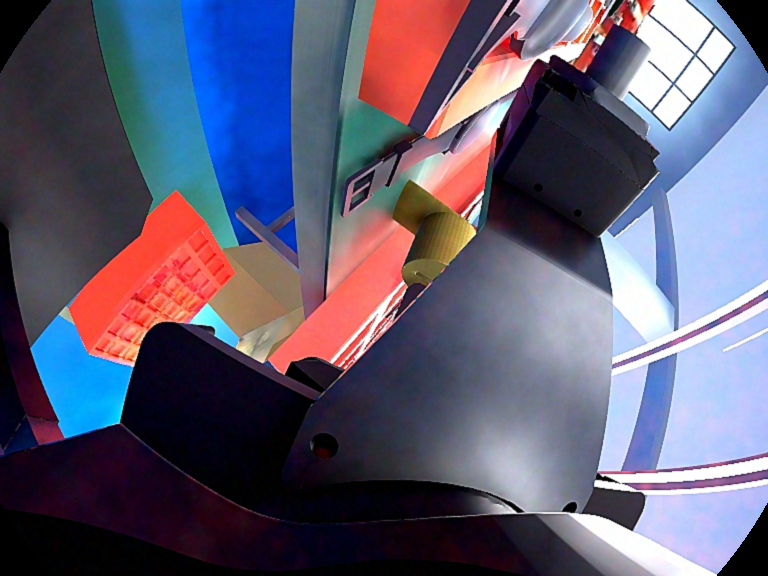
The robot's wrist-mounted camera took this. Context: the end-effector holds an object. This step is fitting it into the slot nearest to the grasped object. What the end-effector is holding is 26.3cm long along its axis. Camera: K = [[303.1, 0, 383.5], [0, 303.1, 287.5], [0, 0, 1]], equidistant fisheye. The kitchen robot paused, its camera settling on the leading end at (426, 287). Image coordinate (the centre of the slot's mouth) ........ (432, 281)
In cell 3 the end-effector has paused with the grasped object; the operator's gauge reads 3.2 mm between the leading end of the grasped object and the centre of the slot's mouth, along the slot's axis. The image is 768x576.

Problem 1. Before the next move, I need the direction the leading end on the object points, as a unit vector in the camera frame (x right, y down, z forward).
[0.33, -0.79, 0.52]
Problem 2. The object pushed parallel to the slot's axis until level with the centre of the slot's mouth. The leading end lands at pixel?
(428, 282)
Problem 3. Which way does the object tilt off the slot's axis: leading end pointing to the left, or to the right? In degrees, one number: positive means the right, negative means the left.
-1
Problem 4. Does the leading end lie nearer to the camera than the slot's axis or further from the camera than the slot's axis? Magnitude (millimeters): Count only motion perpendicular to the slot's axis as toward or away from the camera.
2.4 mm further
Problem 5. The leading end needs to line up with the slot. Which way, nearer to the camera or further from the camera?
Nearer
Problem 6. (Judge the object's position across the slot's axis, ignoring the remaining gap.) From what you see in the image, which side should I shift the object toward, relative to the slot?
The right
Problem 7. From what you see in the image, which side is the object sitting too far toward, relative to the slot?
The left
